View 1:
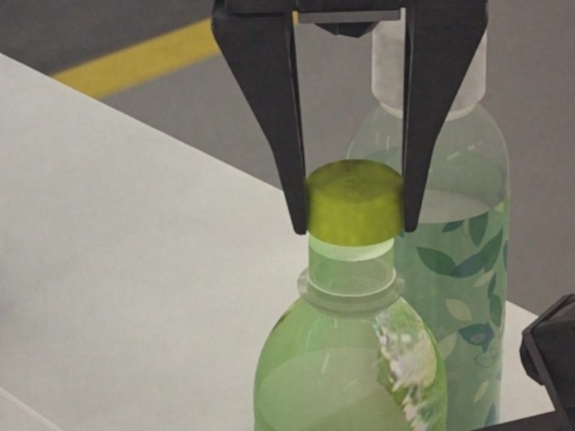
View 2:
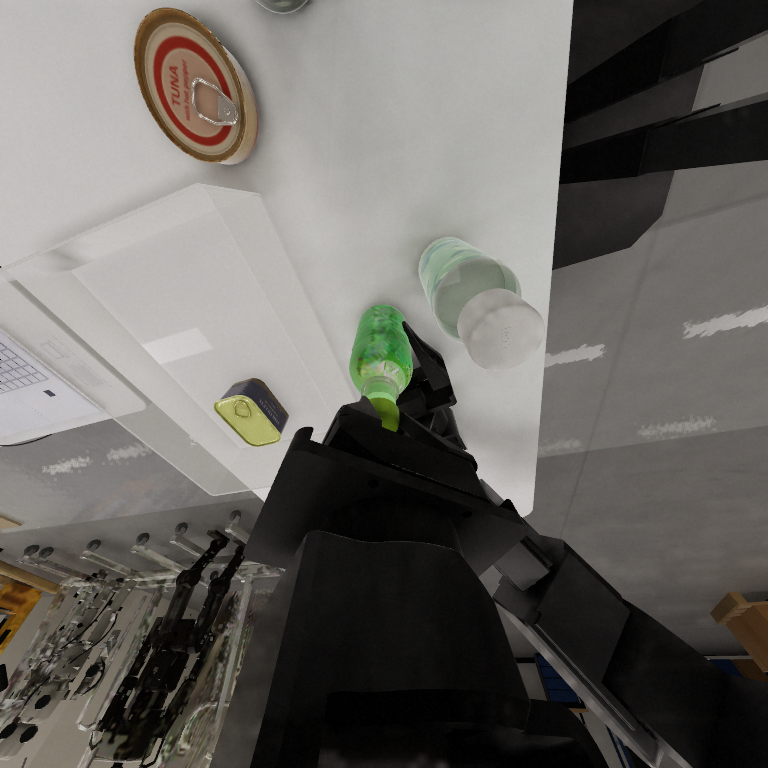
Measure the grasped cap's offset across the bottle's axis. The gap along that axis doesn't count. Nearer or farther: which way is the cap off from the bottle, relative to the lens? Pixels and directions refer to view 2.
Farther
